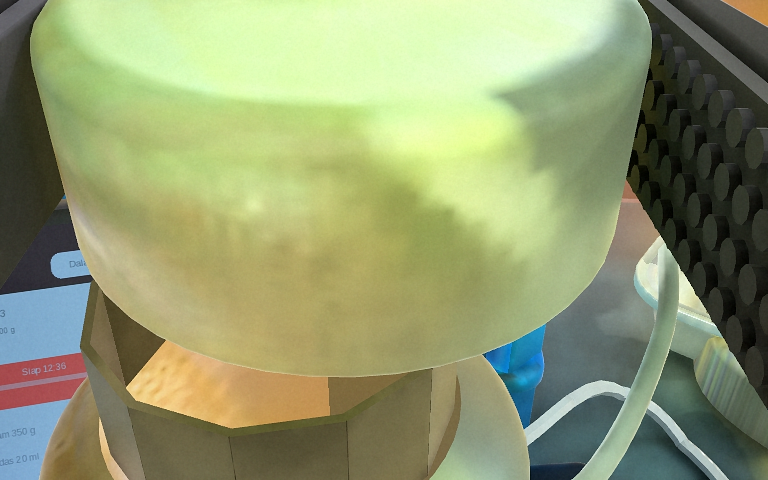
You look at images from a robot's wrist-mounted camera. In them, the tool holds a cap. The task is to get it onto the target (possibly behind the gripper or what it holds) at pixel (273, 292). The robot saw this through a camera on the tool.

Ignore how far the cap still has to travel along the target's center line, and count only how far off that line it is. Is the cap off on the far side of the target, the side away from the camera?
No
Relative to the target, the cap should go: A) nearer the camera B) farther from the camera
B
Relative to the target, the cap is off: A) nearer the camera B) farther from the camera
A
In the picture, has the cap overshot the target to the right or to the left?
It has overshot to the right.
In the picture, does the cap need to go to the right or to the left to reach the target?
It needs to go to the left.
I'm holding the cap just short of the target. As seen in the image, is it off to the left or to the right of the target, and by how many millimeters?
To the right, 11.3 mm
